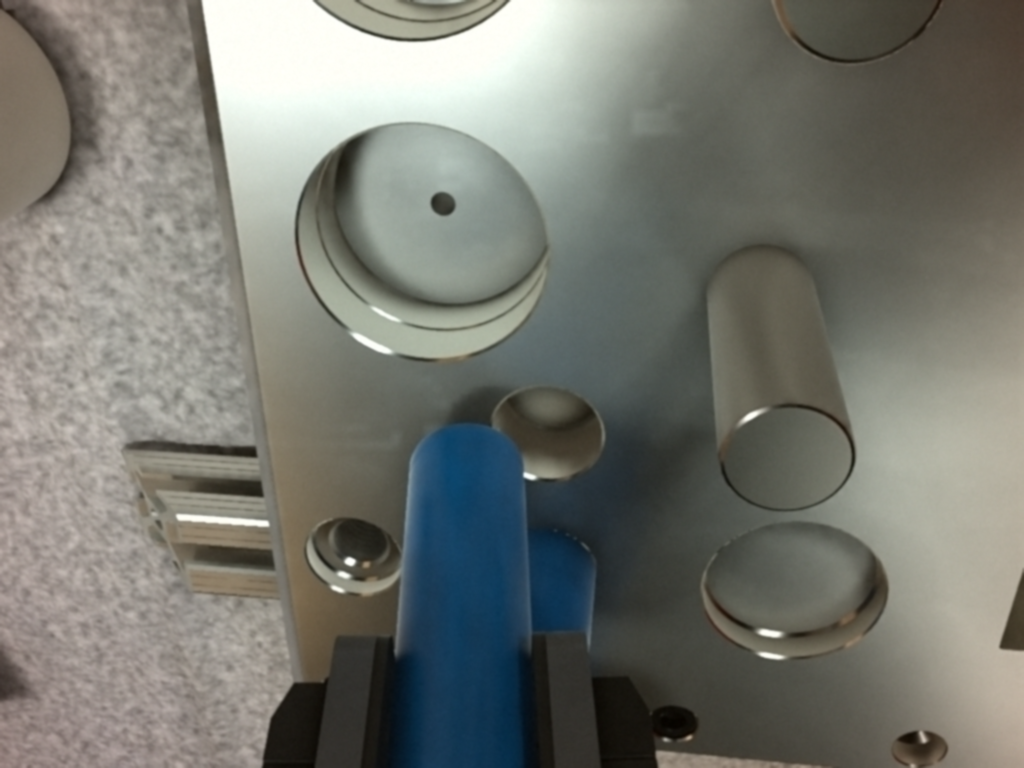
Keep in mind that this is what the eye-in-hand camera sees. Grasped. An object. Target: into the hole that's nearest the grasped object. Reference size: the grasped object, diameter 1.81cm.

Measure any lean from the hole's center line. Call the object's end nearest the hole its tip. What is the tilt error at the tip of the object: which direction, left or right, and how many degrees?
Left, 10°

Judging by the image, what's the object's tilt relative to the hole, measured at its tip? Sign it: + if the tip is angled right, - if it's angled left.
-10°

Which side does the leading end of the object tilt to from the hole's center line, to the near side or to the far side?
Near side

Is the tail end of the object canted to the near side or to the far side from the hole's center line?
Far side

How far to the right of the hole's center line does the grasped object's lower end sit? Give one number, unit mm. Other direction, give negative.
-11

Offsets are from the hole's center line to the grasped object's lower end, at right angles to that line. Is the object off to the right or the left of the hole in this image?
The left

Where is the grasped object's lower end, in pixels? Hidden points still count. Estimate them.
(467, 464)

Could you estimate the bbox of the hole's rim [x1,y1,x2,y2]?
[492, 387, 601, 479]

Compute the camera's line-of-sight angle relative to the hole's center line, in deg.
34 degrees

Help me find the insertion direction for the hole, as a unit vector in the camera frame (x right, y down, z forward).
[0.13, -0.52, 0.85]

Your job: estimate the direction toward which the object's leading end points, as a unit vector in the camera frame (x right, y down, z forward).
[-0.02, -0.62, 0.79]

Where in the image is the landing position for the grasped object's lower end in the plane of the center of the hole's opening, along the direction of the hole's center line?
(477, 428)

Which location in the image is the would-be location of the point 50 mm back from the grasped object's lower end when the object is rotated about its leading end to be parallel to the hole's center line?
(398, 705)

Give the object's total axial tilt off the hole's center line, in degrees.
11 degrees
